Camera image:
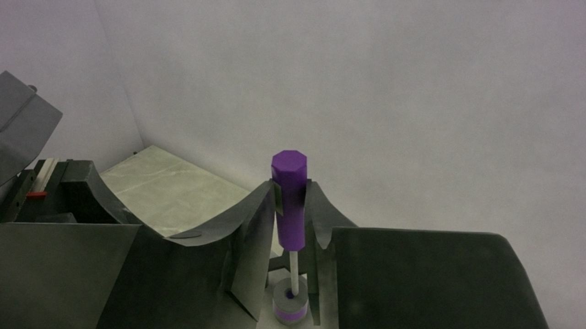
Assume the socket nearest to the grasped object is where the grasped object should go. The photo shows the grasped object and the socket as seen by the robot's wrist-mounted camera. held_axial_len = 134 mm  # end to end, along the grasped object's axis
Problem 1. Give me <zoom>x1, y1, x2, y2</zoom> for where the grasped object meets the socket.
<zoom>250, 229, 350, 329</zoom>
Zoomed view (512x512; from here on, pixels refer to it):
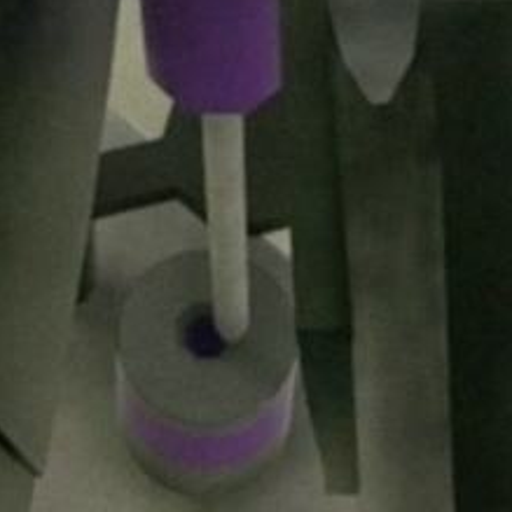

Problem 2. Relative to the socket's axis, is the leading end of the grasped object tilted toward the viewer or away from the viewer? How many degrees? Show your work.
If it were straight, the grasped object would be seen about 28° from end-on
It's seen about 26° from end-on
Its rear end leans 28 - 26 = 2° toward the viewer, so its leading end points away from the viewer
=> away, 2 degrees

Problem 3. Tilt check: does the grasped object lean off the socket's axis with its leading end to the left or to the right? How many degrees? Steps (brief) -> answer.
Leading end at (231, 334)
50 mm back along its center line: (223, 150)
If it were straight, that would be at (245, 136)
The difference has a component of 20.9 px to the left
At about 7.68 px/mm, that's 20.9 / 7.68 = 2.7 mm
Its rear end leans asin(2.7 / 50) = 3° that way, so its leading end points to the right
=> right, 3 degrees

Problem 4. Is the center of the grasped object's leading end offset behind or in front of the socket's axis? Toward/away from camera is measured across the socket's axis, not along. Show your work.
Leading end at (231, 334), socket at (207, 331)
Gap along the axis ≈ 2.4 mm
Pushed straight in, it lands at (231, 342)
Its miss has a component of 9.6 px toward the viewer
Scale that way ≈ 6.33 px/mm
Offset = 9.6 / 6.33 = 1.5 mm
=> in front

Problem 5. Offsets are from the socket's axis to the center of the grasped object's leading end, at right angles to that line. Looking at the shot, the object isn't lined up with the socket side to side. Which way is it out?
Right

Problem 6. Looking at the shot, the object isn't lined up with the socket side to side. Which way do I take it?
Left
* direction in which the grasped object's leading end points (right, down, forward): [0.03, 0.77, 0.64]
